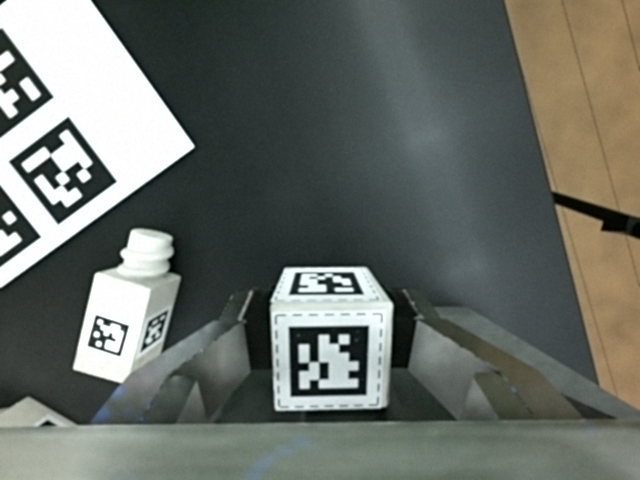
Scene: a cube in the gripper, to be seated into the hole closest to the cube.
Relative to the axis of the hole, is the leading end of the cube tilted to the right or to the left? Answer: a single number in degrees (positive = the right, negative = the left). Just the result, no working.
-0.7

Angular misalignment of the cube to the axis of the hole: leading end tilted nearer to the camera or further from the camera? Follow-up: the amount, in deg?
further, 5.5°

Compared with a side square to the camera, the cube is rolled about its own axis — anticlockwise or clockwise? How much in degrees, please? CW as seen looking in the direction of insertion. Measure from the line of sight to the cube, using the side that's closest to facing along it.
anticlockwise, 3.4°

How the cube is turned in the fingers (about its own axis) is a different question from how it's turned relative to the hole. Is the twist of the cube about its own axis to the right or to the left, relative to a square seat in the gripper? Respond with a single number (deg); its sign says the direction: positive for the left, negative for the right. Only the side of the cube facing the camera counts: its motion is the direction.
-0.8
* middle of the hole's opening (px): [350, 403]
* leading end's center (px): [328, 371]
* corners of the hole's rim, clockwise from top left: [304, 373], [386, 372], [420, 448], [297, 450]
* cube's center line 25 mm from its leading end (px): [328, 296]
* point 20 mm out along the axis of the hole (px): [351, 343]
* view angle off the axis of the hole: 51.9°
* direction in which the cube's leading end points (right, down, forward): [0.00, 0.98, 0.18]

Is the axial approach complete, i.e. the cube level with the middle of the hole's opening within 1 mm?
no
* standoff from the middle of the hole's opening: 10.8 mm
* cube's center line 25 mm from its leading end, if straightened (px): [327, 293]
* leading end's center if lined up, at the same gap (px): [351, 371]
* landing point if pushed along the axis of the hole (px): [328, 403]
